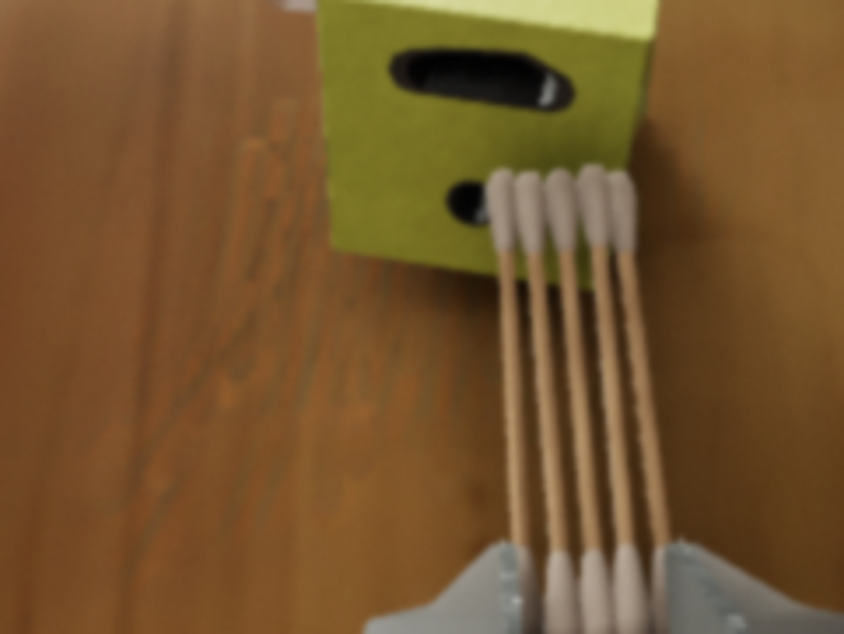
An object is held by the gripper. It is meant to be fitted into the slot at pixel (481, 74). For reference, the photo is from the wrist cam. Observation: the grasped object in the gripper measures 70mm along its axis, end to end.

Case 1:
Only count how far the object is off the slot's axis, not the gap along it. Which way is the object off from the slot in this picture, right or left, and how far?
Right, 13.4 mm
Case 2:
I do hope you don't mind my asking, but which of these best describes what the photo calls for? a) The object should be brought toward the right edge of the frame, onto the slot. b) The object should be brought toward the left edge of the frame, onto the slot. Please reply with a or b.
b
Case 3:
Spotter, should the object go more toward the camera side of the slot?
Yes
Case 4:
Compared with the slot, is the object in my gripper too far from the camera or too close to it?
It's too far from the camera.
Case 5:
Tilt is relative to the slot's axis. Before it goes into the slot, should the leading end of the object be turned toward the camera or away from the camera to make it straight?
away
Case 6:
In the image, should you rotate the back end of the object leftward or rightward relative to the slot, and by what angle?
Leftward, 14°
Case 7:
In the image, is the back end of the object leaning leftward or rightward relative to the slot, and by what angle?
Rightward, 14°
